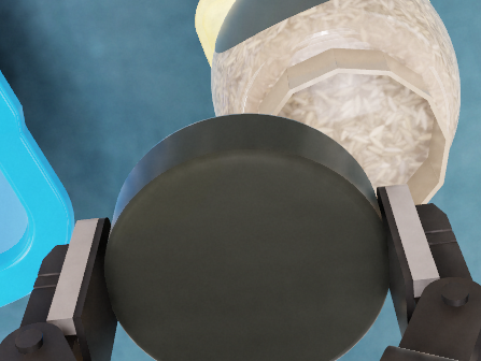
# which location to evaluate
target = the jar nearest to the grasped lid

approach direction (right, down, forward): [-0.03, -0.38, 0.92]
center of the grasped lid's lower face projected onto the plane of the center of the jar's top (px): [245, 142]
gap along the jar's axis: 44.2 mm
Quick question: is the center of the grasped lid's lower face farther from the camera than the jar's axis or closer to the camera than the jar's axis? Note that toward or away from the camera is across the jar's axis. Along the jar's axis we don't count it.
closer
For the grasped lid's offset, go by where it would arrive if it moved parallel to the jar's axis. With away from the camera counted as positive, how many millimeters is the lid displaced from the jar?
-9.6 mm
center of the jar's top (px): [353, 156]
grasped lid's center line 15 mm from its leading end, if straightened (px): [248, 265]
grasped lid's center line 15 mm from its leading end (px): [248, 266]
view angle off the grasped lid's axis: 34°
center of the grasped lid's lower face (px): [247, 228]
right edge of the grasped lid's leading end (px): [378, 209]
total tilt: 1°
